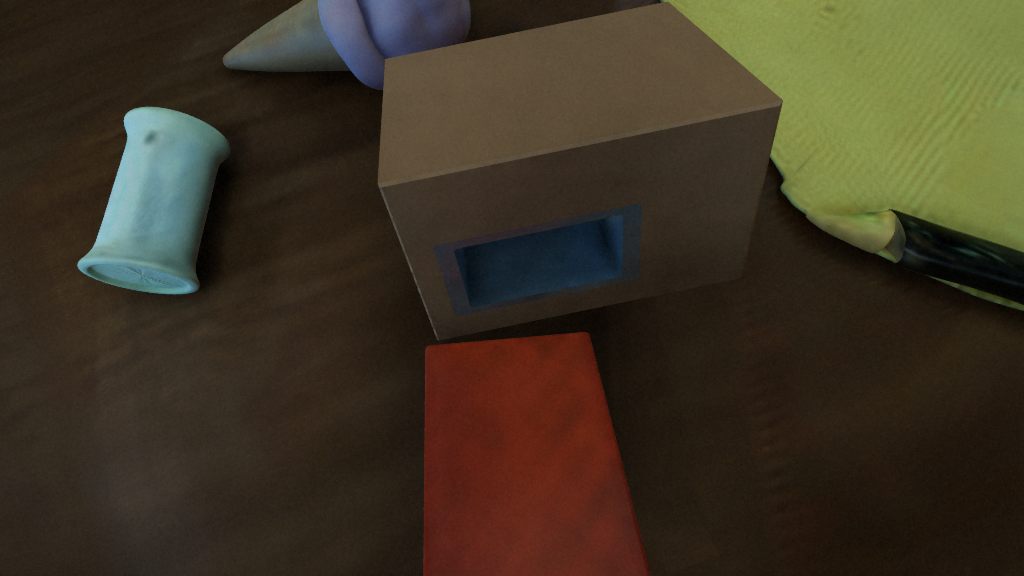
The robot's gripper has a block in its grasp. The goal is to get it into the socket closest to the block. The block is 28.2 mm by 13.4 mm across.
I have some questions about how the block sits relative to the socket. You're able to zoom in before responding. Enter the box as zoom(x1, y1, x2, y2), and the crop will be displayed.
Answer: zoom(250, 86, 740, 576)
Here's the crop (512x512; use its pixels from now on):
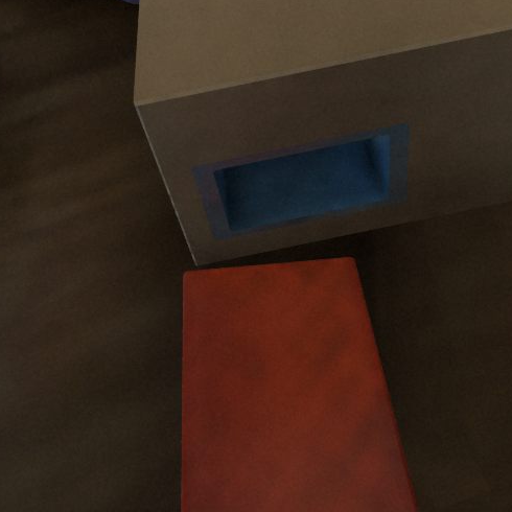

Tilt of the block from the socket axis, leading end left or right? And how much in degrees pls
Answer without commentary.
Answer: 3 degrees right

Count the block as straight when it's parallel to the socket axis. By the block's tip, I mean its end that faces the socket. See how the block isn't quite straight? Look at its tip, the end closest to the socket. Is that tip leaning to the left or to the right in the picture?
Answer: Right

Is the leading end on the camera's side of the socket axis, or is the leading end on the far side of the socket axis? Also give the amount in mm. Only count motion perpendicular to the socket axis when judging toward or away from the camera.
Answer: 10.2 mm to the far side

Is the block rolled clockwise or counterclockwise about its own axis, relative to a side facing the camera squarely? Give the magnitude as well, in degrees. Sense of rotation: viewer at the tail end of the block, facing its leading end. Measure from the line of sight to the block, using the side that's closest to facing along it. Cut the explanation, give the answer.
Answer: 3 degrees clockwise

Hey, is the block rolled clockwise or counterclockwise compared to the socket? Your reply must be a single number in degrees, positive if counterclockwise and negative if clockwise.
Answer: -7

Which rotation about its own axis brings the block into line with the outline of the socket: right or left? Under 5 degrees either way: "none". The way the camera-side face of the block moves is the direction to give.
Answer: Left

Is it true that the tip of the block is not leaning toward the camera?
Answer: No

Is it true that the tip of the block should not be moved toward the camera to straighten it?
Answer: Yes

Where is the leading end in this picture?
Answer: (269, 286)

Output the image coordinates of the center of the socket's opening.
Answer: (305, 185)

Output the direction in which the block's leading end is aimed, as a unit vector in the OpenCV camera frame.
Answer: [-0.10, -0.73, 0.68]

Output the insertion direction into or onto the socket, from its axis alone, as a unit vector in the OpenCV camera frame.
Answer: [-0.15, -0.69, 0.71]

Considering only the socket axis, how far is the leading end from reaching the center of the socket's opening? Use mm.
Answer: 11.8 mm

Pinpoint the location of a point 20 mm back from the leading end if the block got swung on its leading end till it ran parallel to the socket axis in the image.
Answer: (289, 393)
